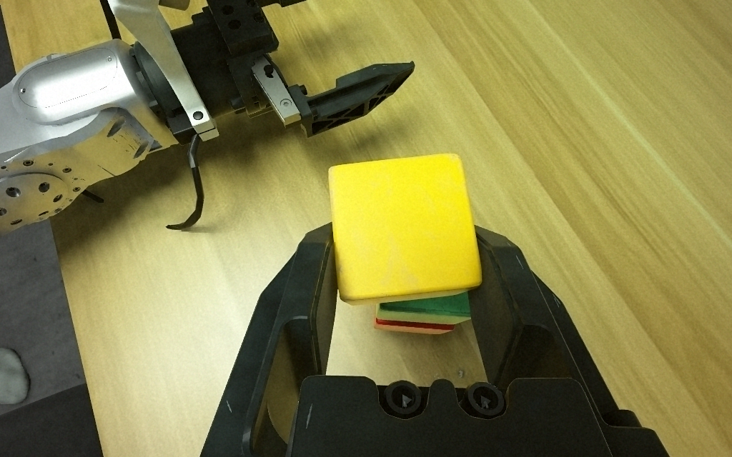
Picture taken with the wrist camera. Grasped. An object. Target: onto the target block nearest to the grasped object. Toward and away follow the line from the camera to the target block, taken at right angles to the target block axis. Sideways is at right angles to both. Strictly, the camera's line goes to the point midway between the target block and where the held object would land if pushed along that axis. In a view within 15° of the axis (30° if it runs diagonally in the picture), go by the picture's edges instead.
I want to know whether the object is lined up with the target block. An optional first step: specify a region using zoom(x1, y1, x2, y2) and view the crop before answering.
zoom(190, 110, 530, 450)
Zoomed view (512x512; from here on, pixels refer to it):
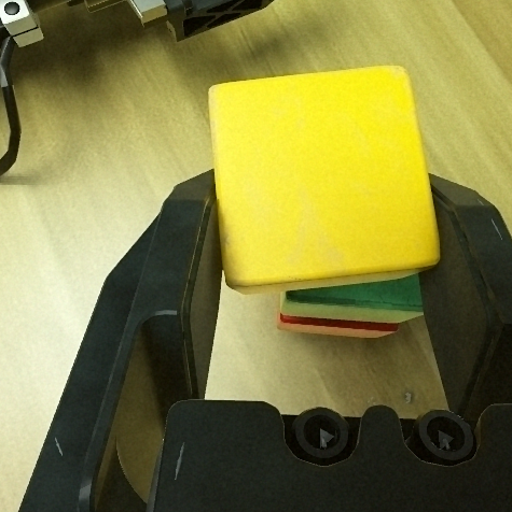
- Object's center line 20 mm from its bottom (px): [315, 192]
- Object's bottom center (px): [311, 208]
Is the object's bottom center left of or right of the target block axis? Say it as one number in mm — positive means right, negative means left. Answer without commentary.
-14.7
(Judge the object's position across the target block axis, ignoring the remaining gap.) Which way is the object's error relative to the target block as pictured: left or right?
Left
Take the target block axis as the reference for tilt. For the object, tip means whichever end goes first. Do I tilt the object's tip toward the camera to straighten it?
Yes.
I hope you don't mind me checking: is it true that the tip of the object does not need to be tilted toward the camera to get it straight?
No
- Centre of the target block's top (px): [361, 233]
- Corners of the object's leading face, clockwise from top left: [227, 143], [376, 127], [401, 279], [241, 296]
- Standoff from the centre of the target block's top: 11.9 mm
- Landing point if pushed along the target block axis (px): [307, 220]
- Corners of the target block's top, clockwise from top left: [292, 160], [432, 169], [436, 312], [284, 301]
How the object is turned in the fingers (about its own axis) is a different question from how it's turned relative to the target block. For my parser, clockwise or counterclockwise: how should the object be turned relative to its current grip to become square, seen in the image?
clockwise
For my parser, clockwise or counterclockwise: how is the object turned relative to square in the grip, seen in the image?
counterclockwise
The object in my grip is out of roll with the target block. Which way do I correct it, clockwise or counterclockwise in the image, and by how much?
Clockwise, by 10°.
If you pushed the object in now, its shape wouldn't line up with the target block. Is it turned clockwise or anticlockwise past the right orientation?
It's turned anticlockwise past it.
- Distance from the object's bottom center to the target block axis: 15.2 mm
